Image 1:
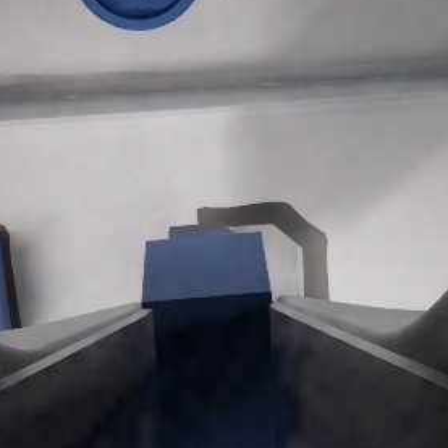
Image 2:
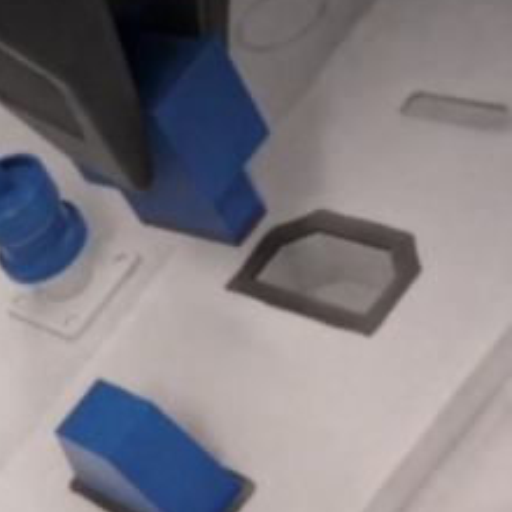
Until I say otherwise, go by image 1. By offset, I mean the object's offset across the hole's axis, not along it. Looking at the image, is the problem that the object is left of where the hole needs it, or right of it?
It's left of it.

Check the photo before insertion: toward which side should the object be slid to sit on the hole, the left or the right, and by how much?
The right, 6.3 mm

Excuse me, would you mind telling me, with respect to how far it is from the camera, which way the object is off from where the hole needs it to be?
Too near the camera

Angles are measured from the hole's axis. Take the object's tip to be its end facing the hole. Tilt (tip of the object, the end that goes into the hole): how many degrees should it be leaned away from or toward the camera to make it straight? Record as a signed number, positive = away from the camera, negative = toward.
-2°
